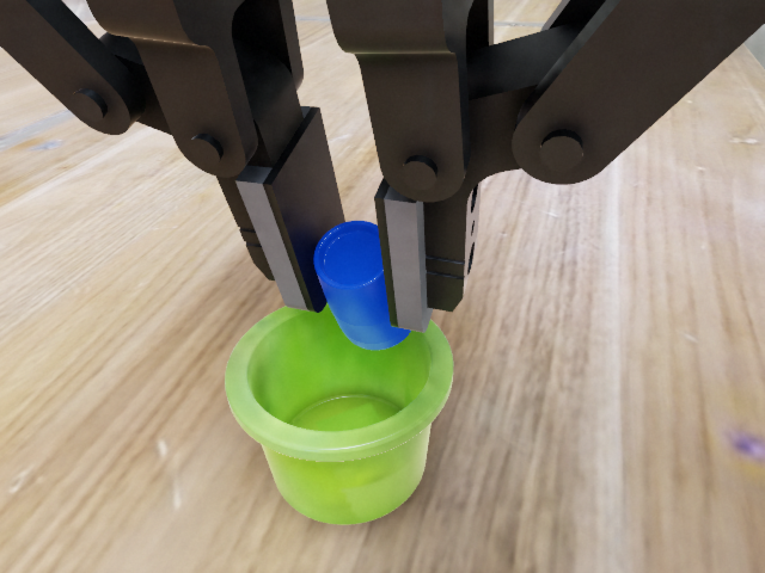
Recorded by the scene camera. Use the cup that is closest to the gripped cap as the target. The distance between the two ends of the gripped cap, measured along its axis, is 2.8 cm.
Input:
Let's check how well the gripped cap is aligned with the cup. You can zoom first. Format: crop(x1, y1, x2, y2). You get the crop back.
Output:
crop(200, 90, 610, 500)
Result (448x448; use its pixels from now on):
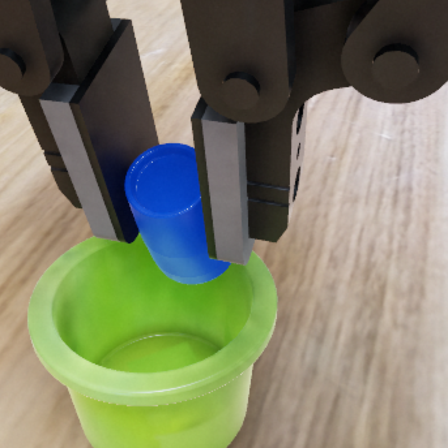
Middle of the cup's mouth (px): (153, 292)
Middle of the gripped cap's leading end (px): (195, 245)
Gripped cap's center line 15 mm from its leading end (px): (181, 212)

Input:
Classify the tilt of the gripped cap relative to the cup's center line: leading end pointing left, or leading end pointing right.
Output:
Right

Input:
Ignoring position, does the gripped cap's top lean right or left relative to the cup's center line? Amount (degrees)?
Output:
11° left

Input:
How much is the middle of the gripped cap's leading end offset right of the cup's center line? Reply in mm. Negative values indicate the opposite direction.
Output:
9.7

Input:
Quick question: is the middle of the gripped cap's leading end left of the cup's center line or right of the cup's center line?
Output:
Right

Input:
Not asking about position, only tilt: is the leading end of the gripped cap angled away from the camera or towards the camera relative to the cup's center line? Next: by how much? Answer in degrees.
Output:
25° away

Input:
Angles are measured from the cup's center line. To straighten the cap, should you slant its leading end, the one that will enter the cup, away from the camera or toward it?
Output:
toward
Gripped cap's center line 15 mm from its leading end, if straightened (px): (192, 186)
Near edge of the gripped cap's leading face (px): (202, 283)
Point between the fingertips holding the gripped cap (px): (181, 192)

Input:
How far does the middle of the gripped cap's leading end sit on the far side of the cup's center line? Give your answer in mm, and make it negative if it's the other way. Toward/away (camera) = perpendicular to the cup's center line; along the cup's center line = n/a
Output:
8.5

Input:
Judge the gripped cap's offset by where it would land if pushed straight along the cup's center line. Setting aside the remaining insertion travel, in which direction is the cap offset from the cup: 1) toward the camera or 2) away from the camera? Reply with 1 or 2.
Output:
2
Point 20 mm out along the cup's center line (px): (145, 214)
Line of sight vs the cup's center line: 48°
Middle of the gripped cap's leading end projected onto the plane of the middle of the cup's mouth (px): (196, 263)
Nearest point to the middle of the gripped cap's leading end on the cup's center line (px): (151, 274)
